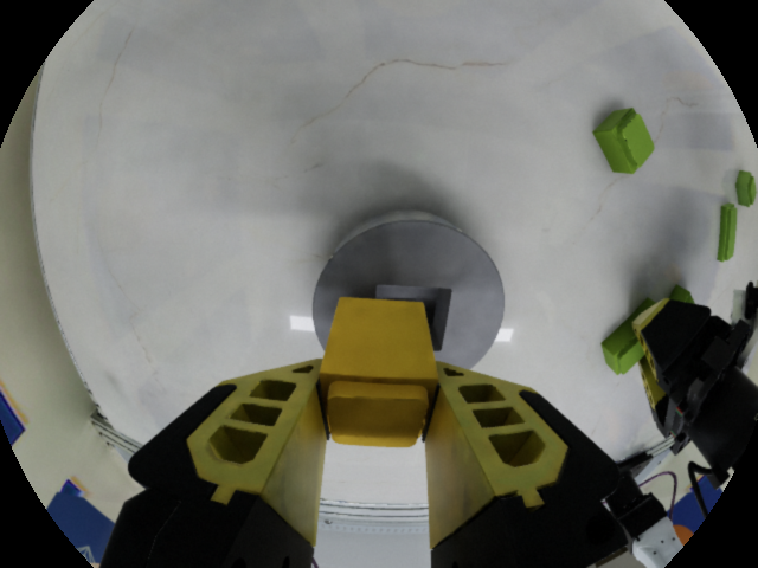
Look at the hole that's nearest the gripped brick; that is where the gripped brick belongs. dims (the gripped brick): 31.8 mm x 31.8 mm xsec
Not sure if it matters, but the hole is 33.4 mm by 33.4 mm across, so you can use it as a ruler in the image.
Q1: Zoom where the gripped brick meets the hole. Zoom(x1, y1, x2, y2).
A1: zoom(180, 210, 450, 480)
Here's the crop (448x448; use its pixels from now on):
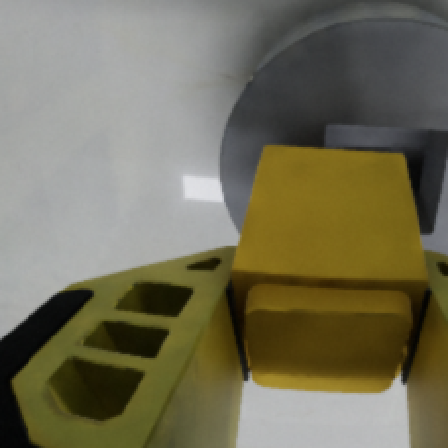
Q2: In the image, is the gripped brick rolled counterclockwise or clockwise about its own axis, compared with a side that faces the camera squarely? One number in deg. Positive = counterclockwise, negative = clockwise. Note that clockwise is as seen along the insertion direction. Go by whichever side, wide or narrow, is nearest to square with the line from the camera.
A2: -2.1
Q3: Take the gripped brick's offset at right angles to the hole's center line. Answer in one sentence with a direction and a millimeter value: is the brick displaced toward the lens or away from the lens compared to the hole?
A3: It is displaced 4 mm toward the lens.
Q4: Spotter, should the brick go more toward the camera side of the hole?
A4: No
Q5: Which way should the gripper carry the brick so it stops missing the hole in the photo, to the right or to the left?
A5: It should carry it to the right.
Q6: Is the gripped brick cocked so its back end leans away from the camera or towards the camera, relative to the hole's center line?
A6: Away
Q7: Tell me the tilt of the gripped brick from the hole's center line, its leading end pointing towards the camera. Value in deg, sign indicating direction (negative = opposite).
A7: 6.8
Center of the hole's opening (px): (383, 183)
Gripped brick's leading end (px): (330, 203)
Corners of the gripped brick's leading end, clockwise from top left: (263, 143), (405, 152), (386, 253), (265, 246)
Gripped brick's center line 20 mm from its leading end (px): (328, 263)
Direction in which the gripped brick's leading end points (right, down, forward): [0.02, -0.48, 0.88]
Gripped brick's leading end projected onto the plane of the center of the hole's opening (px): (330, 174)
